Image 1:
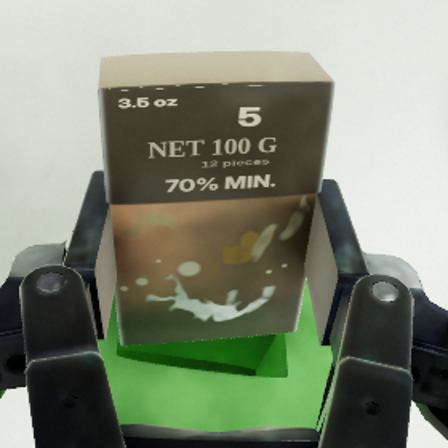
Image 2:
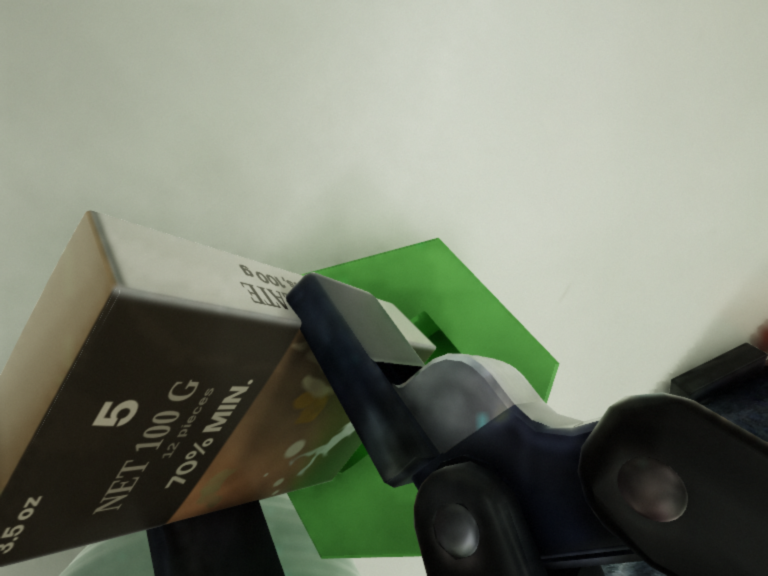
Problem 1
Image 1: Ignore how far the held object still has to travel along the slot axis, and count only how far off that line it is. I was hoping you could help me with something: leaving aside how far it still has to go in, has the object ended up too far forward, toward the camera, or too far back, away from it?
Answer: back
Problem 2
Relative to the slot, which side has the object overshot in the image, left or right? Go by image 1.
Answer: Left
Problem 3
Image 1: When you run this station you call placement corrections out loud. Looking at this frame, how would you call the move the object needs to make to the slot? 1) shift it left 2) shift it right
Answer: 2
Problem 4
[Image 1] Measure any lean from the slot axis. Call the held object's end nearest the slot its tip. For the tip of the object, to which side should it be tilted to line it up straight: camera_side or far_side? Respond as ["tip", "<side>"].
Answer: ["tip", "far_side"]
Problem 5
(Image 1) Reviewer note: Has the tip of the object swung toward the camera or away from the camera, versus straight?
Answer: The tip has swung 5° toward the camera.
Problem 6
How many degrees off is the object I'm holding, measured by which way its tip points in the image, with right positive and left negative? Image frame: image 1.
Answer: 13°
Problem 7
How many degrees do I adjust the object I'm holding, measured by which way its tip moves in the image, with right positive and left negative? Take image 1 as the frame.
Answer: -13°
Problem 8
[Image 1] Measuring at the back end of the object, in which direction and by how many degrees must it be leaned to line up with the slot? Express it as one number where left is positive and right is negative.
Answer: -13°
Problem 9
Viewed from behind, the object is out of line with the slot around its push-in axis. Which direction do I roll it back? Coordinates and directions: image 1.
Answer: Clockwise
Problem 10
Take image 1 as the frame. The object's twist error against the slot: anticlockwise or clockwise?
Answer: The twist error is anticlockwise.
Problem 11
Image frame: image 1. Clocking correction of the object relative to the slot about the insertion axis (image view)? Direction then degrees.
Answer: CW 8 deg
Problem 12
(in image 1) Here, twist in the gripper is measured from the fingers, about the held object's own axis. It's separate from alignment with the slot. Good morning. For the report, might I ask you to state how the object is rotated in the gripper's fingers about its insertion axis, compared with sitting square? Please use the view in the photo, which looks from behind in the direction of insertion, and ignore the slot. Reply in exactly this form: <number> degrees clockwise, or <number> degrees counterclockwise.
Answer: 8 degrees counterclockwise
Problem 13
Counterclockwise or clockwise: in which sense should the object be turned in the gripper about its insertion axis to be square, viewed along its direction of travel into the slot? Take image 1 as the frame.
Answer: Clockwise
